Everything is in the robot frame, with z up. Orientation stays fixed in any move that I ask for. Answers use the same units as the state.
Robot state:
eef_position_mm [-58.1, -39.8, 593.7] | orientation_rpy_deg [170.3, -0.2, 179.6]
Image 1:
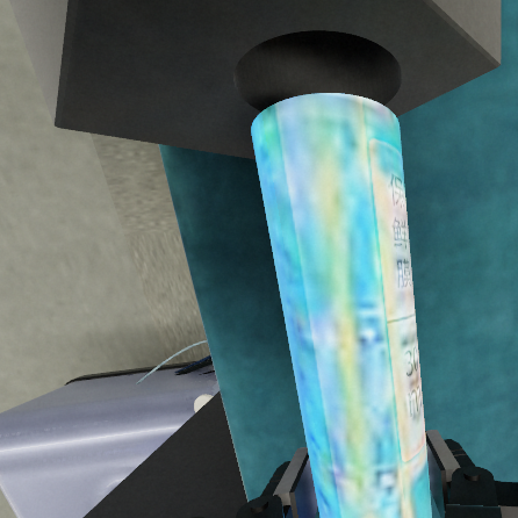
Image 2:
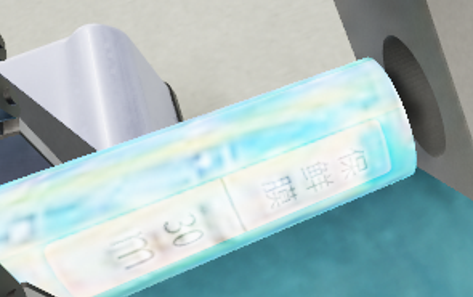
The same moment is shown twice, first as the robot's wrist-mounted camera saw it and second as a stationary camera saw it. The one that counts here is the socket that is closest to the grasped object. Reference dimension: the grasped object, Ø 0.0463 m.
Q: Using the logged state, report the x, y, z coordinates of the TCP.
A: [-58.1, -39.8, 593.7]
